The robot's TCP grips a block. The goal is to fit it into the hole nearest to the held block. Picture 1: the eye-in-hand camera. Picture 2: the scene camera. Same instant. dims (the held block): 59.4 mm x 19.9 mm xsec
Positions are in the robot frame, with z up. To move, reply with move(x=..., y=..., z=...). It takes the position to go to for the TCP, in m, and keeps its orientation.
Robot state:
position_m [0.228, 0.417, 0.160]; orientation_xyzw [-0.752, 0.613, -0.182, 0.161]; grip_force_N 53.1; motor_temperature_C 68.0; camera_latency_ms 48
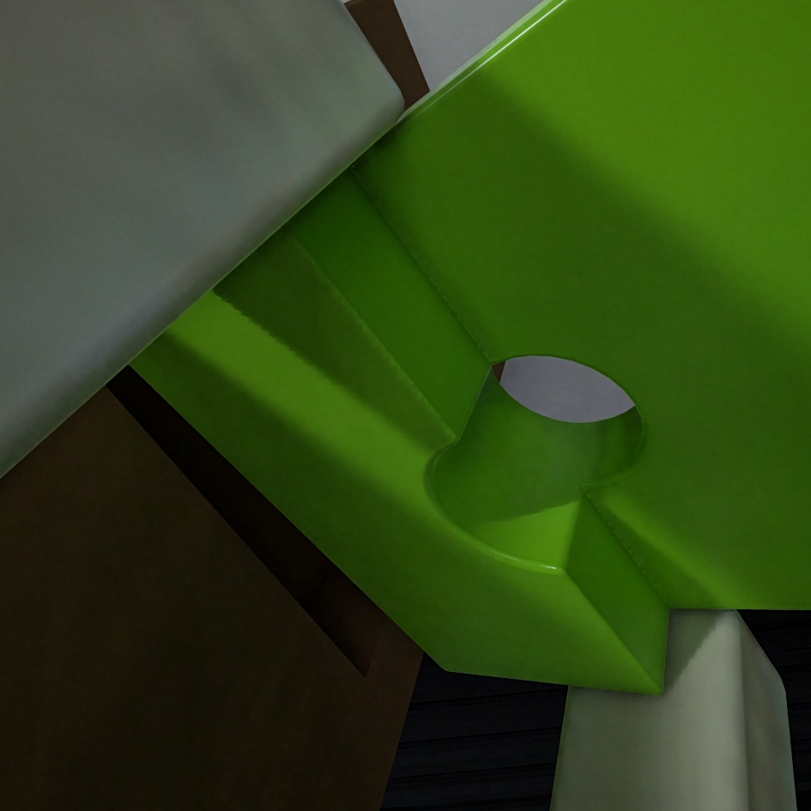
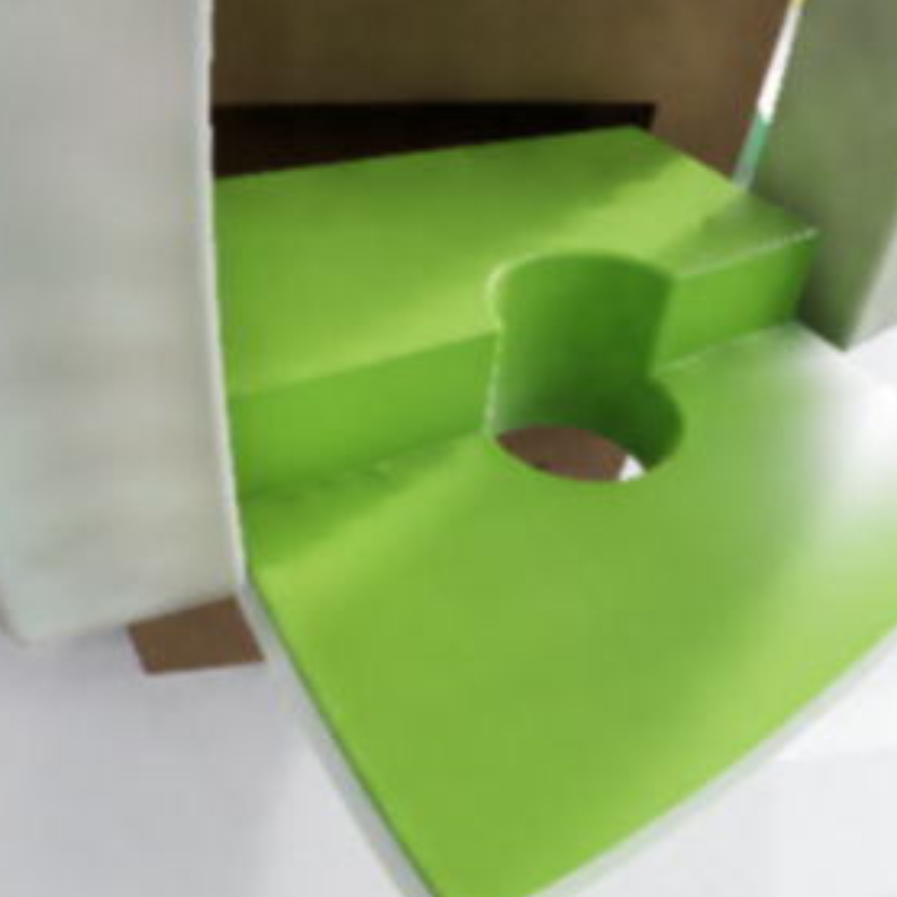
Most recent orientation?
[-0.752, 0.613, -0.182, 0.161]
